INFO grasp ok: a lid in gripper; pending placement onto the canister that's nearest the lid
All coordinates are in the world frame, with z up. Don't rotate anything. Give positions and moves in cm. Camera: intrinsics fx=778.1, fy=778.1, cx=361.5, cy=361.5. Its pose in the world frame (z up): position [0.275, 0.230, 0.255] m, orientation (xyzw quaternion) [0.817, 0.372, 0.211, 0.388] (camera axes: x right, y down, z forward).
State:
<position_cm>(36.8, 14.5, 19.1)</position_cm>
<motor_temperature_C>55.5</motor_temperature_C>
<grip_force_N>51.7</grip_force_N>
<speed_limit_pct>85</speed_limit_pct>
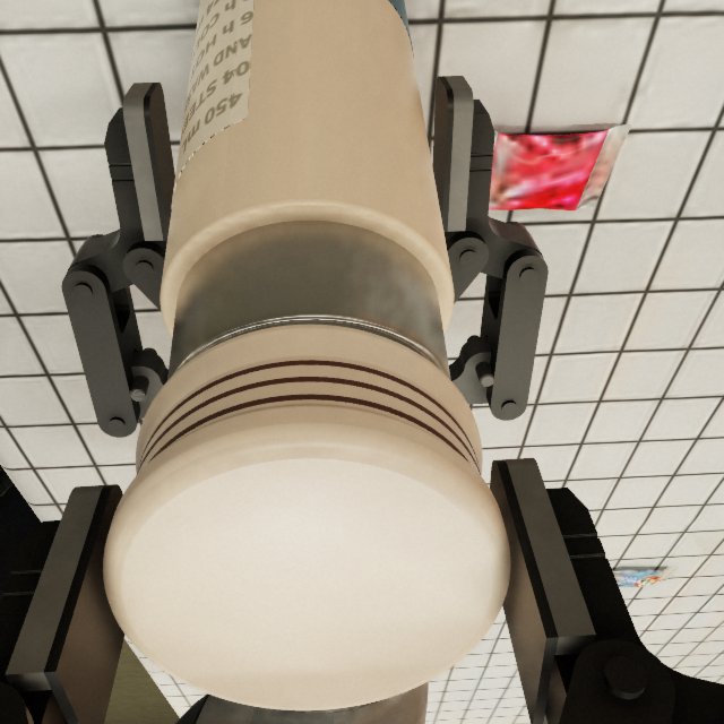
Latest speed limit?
85%
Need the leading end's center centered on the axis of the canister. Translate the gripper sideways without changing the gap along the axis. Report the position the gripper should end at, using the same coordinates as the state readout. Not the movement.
(36.8, 14.5, 19.1)
